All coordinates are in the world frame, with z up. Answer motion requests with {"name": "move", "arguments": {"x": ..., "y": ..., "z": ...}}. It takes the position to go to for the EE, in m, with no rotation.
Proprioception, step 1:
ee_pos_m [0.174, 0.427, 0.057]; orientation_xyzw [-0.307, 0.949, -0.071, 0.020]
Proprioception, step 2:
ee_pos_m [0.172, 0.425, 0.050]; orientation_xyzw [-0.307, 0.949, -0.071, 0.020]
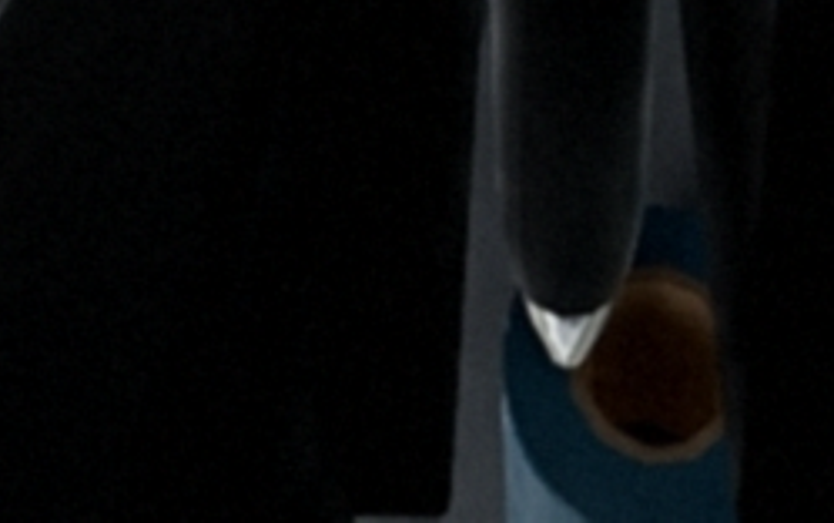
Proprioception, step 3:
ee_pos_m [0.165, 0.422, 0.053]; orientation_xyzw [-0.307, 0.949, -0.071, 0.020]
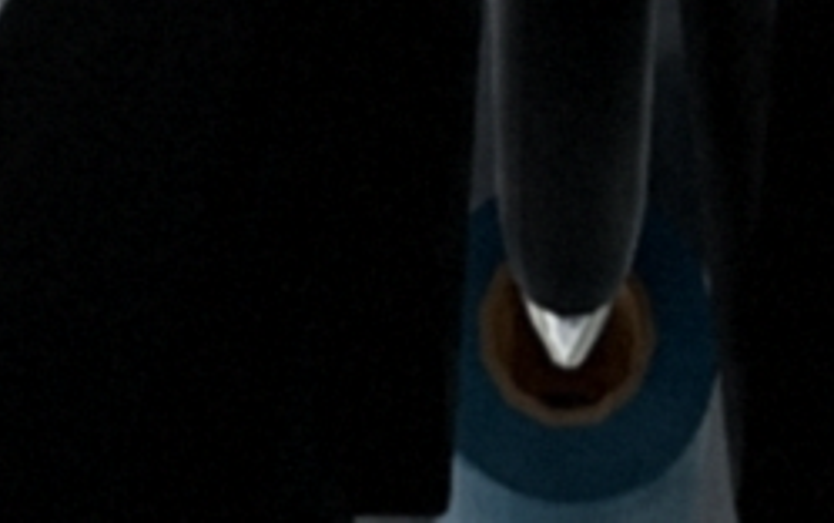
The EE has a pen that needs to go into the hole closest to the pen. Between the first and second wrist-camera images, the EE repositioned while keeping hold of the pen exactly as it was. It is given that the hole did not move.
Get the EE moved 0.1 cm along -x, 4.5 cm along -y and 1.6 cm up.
{"name": "move", "arguments": {"x": 0.164, "y": 0.377, "z": 0.069}}
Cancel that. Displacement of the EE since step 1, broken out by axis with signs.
[-0.009, -0.005, -0.004]
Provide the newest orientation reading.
[-0.307, 0.949, -0.071, 0.020]
